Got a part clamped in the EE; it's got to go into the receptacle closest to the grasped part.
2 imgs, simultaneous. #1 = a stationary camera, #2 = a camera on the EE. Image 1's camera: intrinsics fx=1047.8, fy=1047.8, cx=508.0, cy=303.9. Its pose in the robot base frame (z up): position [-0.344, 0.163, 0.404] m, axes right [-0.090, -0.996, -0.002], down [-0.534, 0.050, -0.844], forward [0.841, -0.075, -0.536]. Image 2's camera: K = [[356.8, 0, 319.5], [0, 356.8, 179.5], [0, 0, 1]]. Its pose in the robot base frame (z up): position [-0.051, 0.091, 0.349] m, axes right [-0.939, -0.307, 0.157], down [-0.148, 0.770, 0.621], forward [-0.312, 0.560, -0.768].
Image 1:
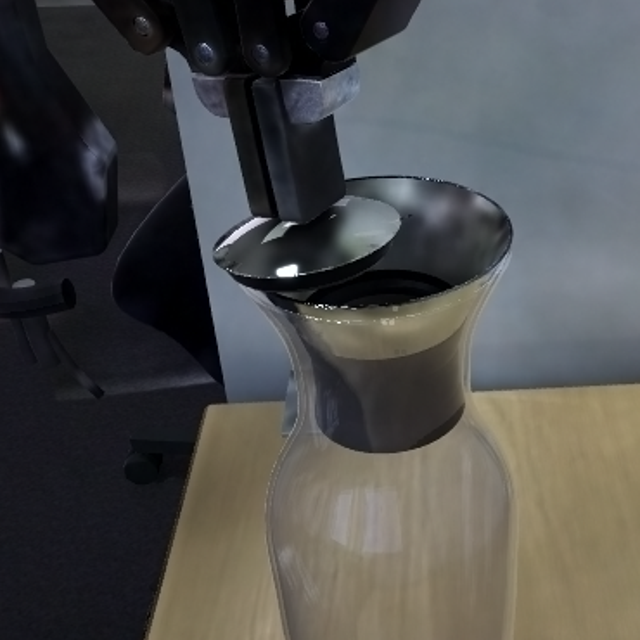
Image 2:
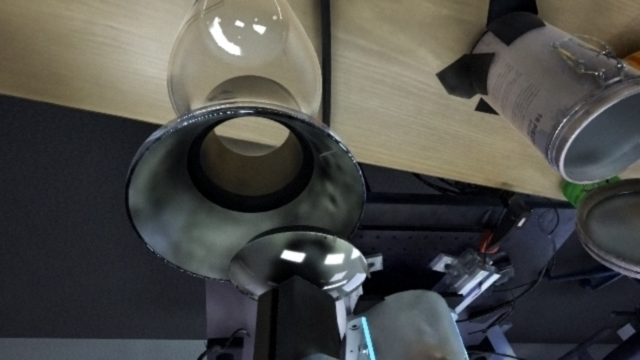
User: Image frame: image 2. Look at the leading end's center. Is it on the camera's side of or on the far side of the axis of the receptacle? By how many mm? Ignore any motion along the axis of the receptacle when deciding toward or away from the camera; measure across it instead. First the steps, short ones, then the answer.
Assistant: Image 2: leading end at (298, 258), receptacle at (251, 213)
Image 1: leading end at (312, 258), receptacle at (373, 235)
Let g be the gap along the axis, d the offset away from image 2's camera, and s the offset to the right in image 2
s ≈ 15.8 mm
In image 2 it looks 18.0 mm out along the axis: 0.69 g + 0.72 d - 0.06 s = 18.0
In image 1 it looks -5.0 mm out along the axis: 0.88 g - 0.11 d - 0.46 s = -5.0
Solving: g = 5.2 mm, d = 21.3 mm
Answer: Far side, 21.3 mm
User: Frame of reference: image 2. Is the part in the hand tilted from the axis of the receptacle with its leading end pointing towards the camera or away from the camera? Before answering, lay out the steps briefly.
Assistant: Leading end at (298, 258)
10 mm back along its center line: (298, 281)
If it were straight, that would be at (301, 280)
The difference has a component of 1.3 px away from the camera
At about 1.65 px/mm, that's 1.3 / 1.65 = 0.8 mm
Its tail end leans asin(0.8 / 10) = 5° that way, so its leading end points towards the camera
Answer: Towards
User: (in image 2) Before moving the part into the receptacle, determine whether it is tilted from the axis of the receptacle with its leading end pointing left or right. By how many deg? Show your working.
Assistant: Leading end at (298, 258)
10 mm back along its center line: (298, 281)
If it were straight, that would be at (301, 280)
The difference has a component of 3.2 px left
At about 2.75 px/mm, that's 3.2 / 2.75 = 1.2 mm
Its tail end leans asin(1.2 / 10) = 7° that way, so its leading end points right
Answer: Right, 7°
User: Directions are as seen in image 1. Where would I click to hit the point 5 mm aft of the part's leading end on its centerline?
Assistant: (309, 241)
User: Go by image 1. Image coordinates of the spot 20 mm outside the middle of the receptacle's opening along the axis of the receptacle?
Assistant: (368, 173)
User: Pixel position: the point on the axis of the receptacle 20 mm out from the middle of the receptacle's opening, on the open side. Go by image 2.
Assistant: (252, 257)
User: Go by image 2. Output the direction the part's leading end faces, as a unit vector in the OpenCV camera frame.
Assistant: [-0.04, -0.68, 0.73]
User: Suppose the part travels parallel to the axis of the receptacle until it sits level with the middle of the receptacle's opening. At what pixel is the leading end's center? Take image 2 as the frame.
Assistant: (297, 248)
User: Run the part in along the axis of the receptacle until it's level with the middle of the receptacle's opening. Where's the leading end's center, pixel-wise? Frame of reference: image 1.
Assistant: (314, 275)
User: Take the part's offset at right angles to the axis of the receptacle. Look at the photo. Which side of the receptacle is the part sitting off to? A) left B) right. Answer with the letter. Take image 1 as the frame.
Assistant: A
